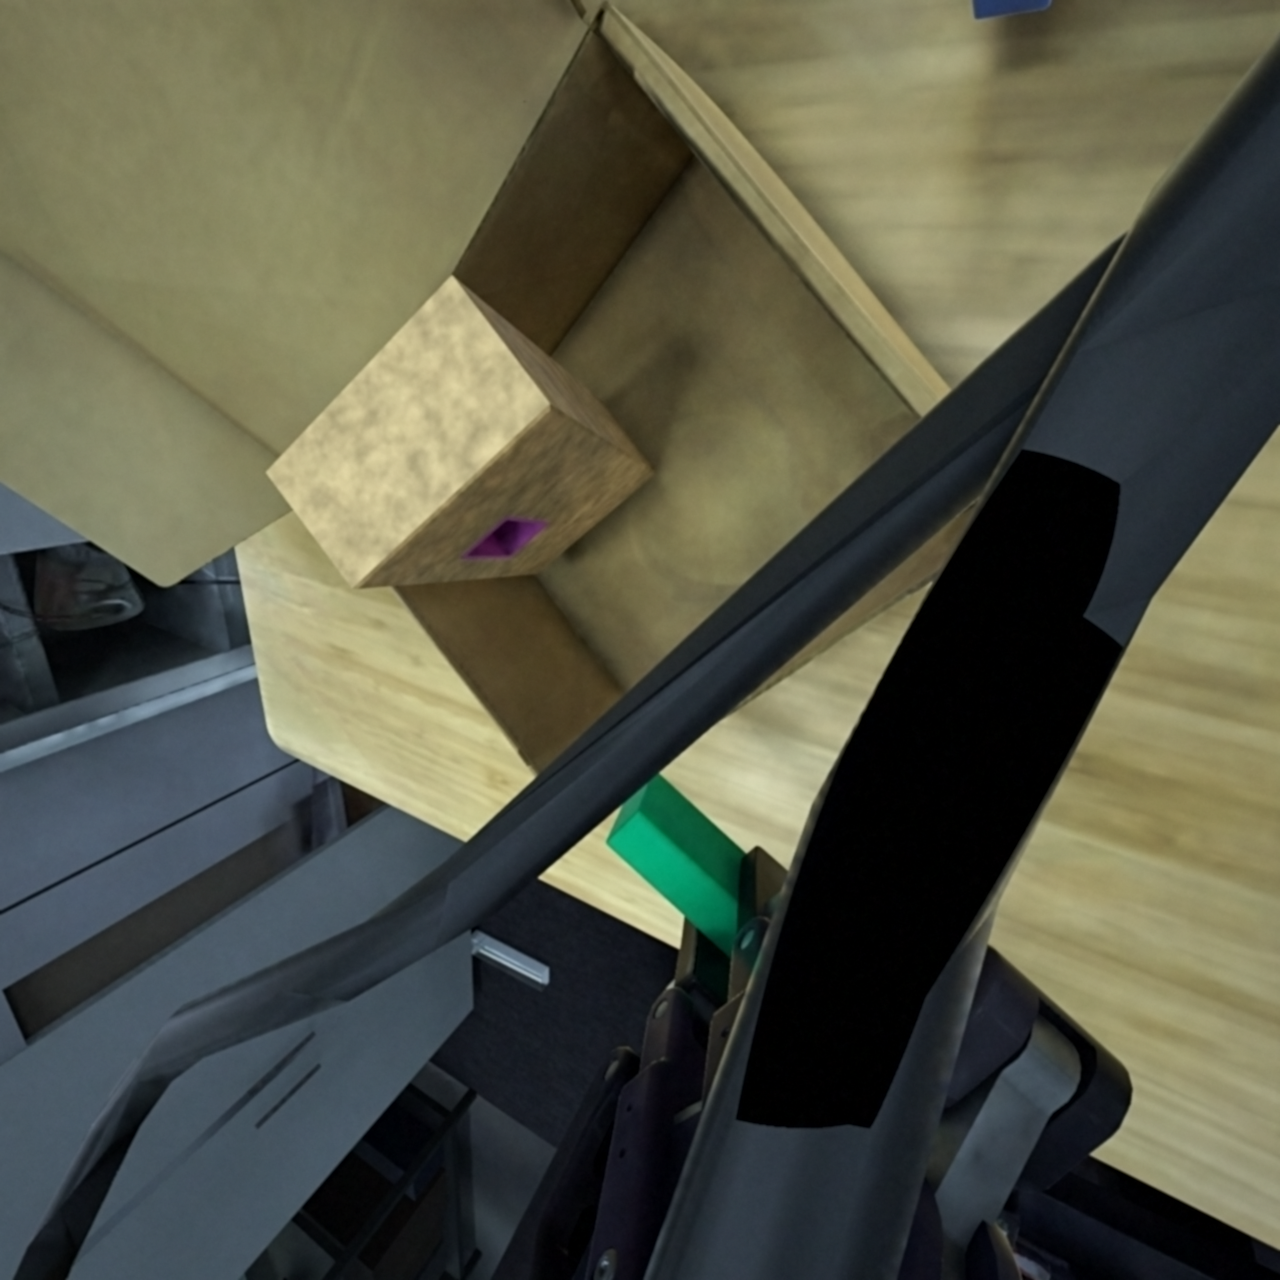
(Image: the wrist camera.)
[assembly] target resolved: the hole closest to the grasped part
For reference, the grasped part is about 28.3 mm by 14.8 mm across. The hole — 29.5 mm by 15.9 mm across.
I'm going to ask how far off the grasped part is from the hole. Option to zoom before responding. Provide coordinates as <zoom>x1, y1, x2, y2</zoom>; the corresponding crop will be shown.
<zoom>240, 400, 850, 1010</zoom>
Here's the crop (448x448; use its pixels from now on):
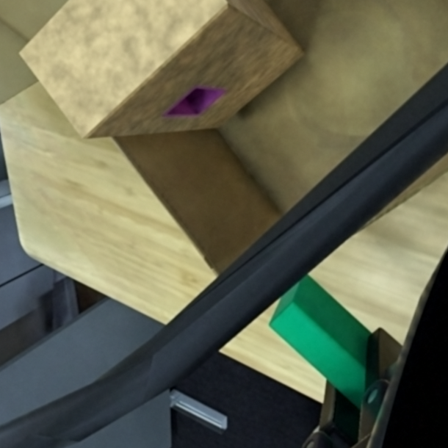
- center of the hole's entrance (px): (196,102)
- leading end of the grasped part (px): (287,296)
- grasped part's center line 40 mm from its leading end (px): (360,363)
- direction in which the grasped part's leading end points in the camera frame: [-0.74, -0.68, -0.01]
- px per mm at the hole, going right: 2.4
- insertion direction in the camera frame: [-0.60, -0.80, 0.03]
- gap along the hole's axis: 85.3 mm
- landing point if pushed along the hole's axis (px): (161,128)
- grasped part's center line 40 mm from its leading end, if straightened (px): (347,376)

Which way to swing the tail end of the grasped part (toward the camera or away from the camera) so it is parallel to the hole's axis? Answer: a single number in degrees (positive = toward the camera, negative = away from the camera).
1

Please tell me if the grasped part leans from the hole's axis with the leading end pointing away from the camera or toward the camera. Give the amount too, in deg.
toward, 1°

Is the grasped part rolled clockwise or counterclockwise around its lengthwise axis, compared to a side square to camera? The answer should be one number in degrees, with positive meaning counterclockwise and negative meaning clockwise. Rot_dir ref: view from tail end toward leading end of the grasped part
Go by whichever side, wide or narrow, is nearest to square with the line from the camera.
28

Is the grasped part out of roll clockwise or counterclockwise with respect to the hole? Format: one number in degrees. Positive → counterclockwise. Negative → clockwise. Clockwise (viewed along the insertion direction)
2

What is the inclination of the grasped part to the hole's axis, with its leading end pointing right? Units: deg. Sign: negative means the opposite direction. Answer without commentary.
-10

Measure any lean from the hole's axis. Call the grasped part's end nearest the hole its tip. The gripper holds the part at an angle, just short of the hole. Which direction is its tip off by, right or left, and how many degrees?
Left, 10 degrees

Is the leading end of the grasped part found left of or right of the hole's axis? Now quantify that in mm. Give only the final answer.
left, 18.0 mm
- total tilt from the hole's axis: 11°
